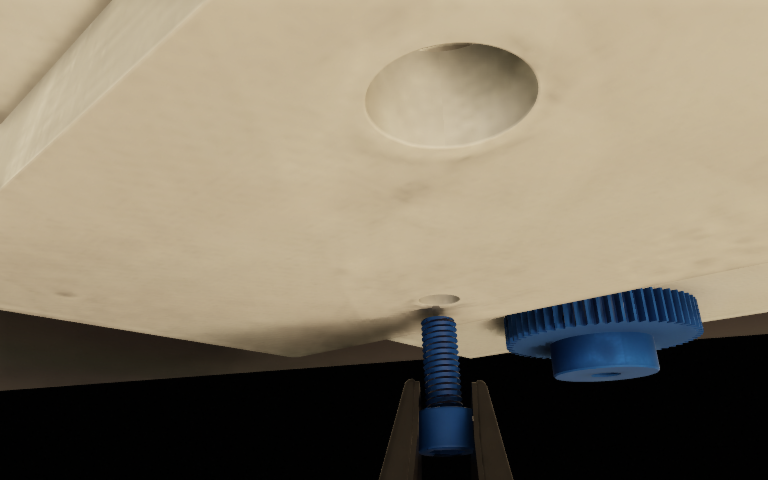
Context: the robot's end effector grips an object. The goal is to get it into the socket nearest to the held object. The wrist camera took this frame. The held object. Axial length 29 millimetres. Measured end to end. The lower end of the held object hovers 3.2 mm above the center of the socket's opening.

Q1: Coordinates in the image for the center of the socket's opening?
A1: (439, 300)
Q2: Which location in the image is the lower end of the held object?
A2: (438, 322)
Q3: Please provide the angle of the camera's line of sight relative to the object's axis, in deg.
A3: 70°
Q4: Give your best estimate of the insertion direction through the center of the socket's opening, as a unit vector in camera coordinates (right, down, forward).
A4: [-0.02, -0.93, 0.37]
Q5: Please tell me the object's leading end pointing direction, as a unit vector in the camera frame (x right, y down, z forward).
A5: [-0.02, -0.88, 0.48]
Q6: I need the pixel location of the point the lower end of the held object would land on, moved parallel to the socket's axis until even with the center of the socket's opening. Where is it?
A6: (437, 308)
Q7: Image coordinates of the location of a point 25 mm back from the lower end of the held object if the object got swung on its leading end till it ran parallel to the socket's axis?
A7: (444, 436)
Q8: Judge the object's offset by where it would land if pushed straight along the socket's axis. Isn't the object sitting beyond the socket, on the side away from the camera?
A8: Yes
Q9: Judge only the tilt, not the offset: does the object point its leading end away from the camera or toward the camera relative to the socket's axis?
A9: Away
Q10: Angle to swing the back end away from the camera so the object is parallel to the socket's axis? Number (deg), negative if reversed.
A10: +7
